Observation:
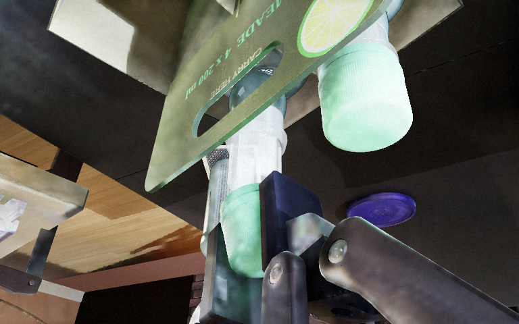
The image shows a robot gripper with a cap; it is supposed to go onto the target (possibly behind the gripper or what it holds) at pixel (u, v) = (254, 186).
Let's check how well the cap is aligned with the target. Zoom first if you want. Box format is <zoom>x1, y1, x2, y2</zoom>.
<zoom>190, 150, 300, 260</zoom>
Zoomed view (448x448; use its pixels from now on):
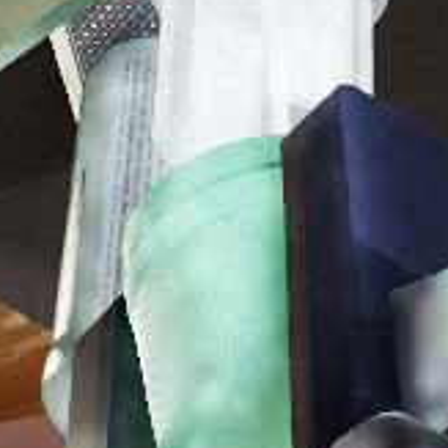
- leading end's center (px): [259, 228]
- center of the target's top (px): [262, 147]
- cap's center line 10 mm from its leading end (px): [283, 316]
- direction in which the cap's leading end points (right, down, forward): [-0.21, -0.67, 0.71]
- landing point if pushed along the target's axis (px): [262, 149]
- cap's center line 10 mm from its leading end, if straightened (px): [255, 332]
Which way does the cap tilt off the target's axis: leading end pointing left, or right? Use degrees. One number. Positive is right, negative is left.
-13
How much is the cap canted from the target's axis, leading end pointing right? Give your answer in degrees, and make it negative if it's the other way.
-13
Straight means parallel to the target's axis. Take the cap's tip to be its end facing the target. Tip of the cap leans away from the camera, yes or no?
Yes
